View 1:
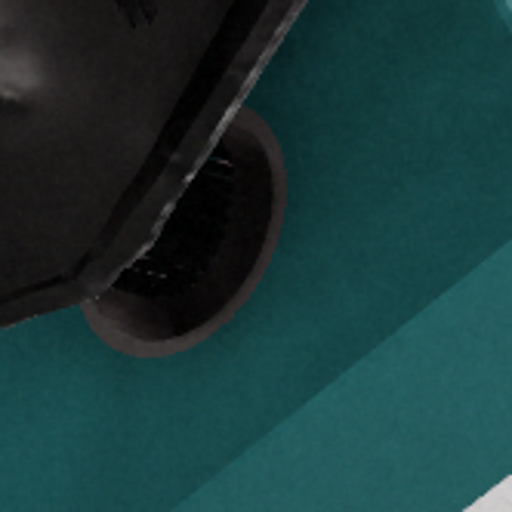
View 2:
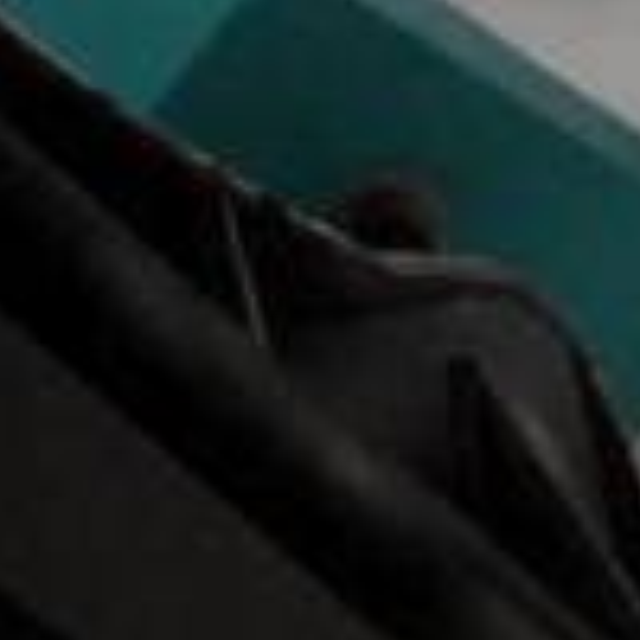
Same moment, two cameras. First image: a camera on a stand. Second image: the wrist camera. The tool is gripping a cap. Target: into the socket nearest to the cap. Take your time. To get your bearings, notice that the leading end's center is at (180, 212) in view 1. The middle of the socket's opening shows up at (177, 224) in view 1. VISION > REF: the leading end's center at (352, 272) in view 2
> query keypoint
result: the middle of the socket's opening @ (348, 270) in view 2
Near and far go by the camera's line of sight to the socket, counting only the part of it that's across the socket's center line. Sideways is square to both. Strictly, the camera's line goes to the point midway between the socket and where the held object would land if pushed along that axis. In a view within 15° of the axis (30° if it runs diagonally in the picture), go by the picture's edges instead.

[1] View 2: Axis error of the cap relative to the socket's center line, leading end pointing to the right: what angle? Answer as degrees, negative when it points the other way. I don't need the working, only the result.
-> -2

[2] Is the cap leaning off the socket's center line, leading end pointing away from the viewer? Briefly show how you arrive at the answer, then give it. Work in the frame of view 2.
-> Leading end at (352, 272)
10 mm back along its center line: (412, 345)
If it were straight, that would be at (403, 340)
The difference has a component of 11.0 px away from the viewer
At about 5.63 px/mm, that's 11.0 / 5.63 = 2.0 mm
Its tail end leans asin(2.0 / 10) = 12° that way, so its leading end points toward the viewer
=> No

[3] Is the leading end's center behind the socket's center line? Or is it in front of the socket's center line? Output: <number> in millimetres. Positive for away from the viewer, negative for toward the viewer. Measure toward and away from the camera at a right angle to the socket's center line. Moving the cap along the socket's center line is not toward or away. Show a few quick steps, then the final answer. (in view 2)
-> View 2: leading end at (352, 272), socket at (348, 270)
View 1: leading end at (180, 212), socket at (177, 224)
Let g be the gap along the axis, d the offset away from view 2's camera, and s the offset to the right in view 2
s ≈ 0.2 mm
In view 2 it looks 0.4 mm out along the axis: 0.82 g + 0.58 d = 0.4
In view 1 it looks -1.1 mm across the axis (down is positive): 0.64 d + 0.77 s = -1.1
Solving: g = 1.9 mm, d = -2.0 mm
=> -2.0
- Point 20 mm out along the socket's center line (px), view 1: (16, 148)
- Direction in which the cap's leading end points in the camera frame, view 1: [0.66, 0.25, 0.71]
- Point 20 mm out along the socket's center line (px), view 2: (454, 409)
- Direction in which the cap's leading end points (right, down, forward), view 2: [-0.57, -0.59, 0.57]
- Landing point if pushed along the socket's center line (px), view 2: (343, 260)
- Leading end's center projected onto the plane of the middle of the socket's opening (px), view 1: (194, 218)

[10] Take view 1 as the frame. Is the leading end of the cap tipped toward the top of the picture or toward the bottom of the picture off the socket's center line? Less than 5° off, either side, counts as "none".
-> Up
